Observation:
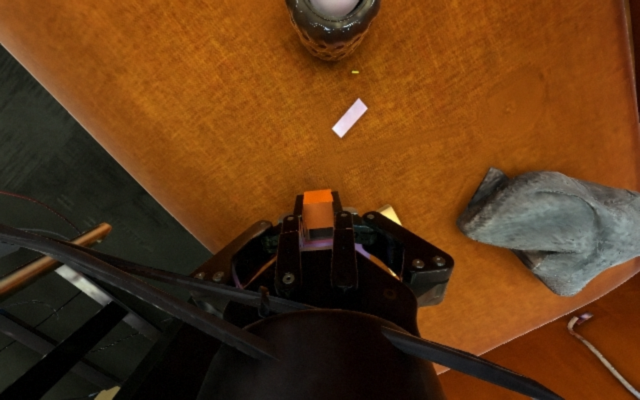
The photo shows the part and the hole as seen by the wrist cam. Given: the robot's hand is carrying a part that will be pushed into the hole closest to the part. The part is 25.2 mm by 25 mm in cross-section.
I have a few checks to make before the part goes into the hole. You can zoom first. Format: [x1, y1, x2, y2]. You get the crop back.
[260, 160, 360, 260]
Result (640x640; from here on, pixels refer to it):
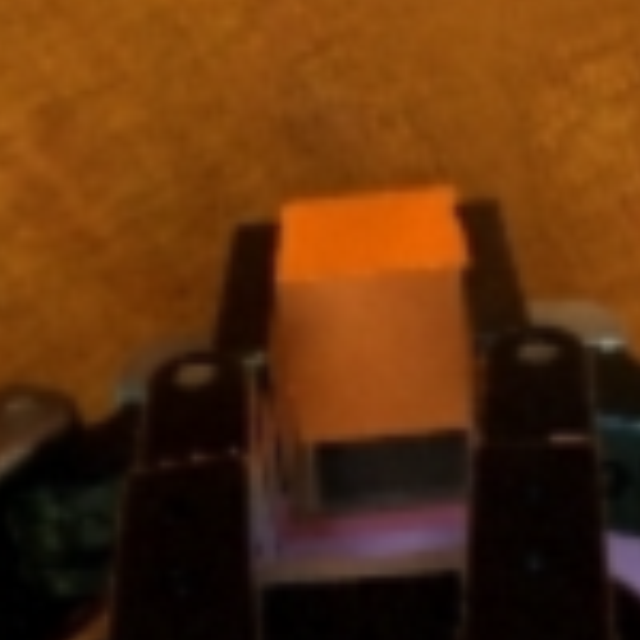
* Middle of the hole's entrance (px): (398,452)
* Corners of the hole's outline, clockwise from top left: (308,418), (480,400), (502,492), (305,512)
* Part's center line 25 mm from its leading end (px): (370,232)
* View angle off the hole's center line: 60°
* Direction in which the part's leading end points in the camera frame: [0.10, 0.89, 0.44]
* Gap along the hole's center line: 13.3 mm
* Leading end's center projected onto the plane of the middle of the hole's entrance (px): (396,466)
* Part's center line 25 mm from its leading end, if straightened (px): (370,225)
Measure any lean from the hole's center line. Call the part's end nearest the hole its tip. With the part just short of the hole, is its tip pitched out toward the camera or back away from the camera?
Back away from the camera
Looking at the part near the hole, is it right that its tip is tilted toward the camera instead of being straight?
No
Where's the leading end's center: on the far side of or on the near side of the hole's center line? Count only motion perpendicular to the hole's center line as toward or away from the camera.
Near side
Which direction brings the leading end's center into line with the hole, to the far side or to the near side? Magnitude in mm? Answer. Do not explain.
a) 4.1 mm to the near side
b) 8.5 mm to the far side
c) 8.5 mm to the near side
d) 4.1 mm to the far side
d
